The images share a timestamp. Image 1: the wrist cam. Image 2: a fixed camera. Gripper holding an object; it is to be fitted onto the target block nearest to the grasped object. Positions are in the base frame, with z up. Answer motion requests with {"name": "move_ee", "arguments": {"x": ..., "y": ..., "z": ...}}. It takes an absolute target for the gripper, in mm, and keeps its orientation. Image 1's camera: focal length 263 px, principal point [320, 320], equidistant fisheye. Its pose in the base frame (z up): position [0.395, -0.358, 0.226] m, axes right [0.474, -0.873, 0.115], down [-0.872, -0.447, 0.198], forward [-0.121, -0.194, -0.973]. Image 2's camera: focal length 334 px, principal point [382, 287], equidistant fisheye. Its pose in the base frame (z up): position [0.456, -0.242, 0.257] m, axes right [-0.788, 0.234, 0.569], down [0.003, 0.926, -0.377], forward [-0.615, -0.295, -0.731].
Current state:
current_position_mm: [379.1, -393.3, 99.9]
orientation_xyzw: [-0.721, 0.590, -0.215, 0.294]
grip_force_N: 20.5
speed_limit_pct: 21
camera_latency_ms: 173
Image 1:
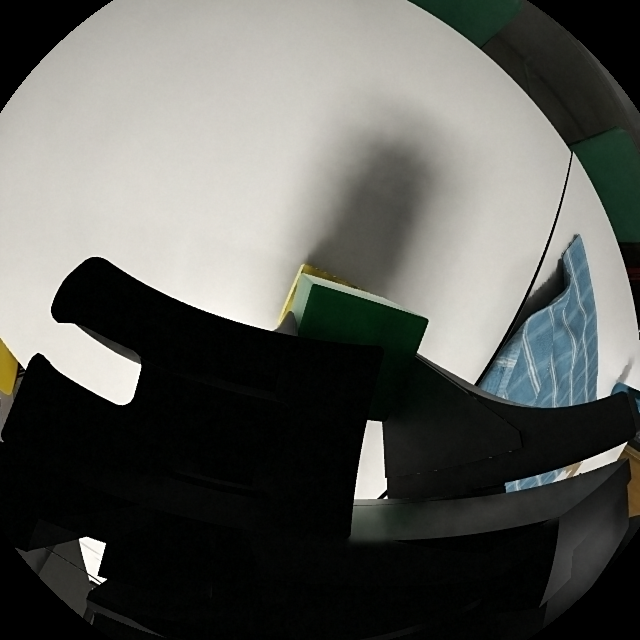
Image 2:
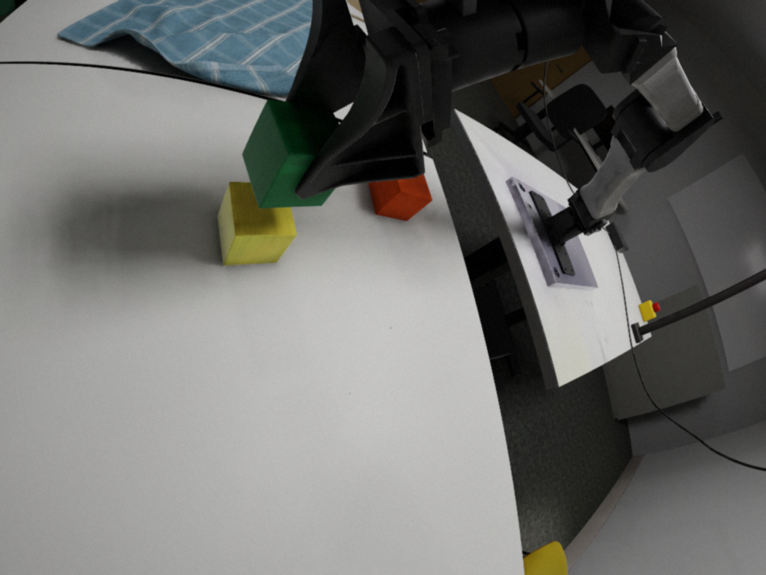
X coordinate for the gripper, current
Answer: 379.1 mm
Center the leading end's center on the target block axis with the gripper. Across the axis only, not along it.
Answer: {"name": "move_ee", "arguments": {"x": 382.3, "y": -391.9, "z": 99.9}}
